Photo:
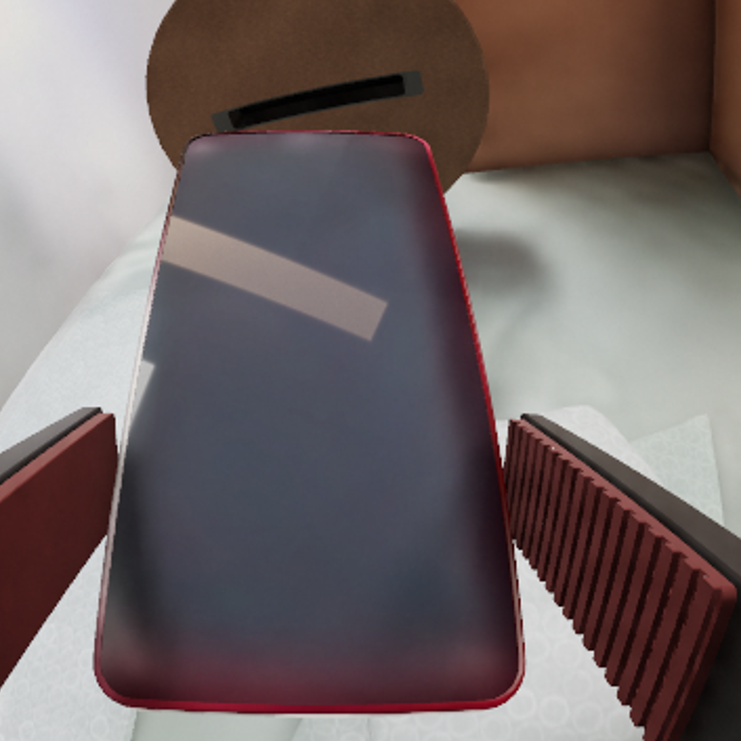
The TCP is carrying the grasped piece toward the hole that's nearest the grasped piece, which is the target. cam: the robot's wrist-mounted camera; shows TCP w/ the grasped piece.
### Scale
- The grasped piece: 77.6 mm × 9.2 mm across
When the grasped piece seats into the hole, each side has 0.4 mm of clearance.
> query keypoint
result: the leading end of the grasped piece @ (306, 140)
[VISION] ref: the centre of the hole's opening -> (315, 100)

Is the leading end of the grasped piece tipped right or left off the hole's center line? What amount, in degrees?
left, 6.3°
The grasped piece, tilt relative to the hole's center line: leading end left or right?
left
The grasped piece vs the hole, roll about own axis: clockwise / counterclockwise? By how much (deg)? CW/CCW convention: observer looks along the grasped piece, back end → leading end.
clockwise, 16.2°
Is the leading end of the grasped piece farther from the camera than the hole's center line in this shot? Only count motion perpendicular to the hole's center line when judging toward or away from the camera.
no
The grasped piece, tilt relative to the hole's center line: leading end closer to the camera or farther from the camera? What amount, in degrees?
closer, 7.1°
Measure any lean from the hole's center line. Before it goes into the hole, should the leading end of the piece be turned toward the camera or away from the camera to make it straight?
away
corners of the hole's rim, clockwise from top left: (226, 111), (401, 74), (406, 94), (234, 130)
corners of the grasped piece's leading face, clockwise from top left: (197, 132), (415, 133), (412, 155), (200, 154)
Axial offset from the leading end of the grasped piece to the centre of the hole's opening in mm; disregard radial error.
Unclear from this far: roughly 58 to 88 mm. A closer look would help.
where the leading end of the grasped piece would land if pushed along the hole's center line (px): (320, 78)
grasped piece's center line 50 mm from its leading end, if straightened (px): (291, 211)
